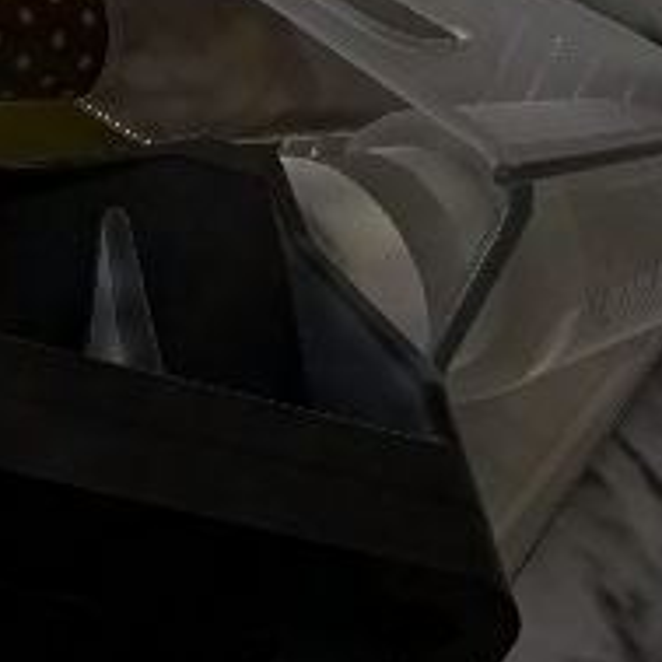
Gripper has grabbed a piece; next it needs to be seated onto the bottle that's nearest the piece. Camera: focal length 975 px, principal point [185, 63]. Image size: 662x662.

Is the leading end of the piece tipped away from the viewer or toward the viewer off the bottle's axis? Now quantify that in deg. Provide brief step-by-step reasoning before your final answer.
If it were straight, the piece would be seen about 42° from end-on
It's seen about 42° from end-on
Its tail end leans 42 - 42 = 0°
So: 0°

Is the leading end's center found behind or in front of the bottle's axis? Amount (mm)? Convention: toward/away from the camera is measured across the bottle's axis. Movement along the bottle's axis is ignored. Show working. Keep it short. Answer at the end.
Leading end at [303, 302], bottle at [362, 268]
Gap along the axis ≈ 17.1 mm
Pushed straight on, it lands at [369, 284]
Its miss has a component of 1.9 px toward the viewer
Scale that way ≈ 4.61 px/mm
Offset = 1.9 / 4.61 = 0.4 mm
So: 0.4 mm in front

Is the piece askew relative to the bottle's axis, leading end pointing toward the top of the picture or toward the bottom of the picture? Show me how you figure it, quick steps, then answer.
Leading end at [303, 302]
10 mm back along its center line: [261, 317]
If it were straight, that would be at [259, 313]
The difference has a component of 4.3 px toward the bottom of the picture
At about 6.85 px/mm, that's 4.3 / 6.85 = 0.6 mm
Its tail end leans asin(0.6 / 10) = 3° that way, so its leading end points toward the top of the picture
So: up
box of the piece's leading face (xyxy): [198, 157, 433, 451]
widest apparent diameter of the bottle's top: 243 px
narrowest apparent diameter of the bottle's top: 185 px
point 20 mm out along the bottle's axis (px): [284, 286]
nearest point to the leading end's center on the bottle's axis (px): [296, 284]
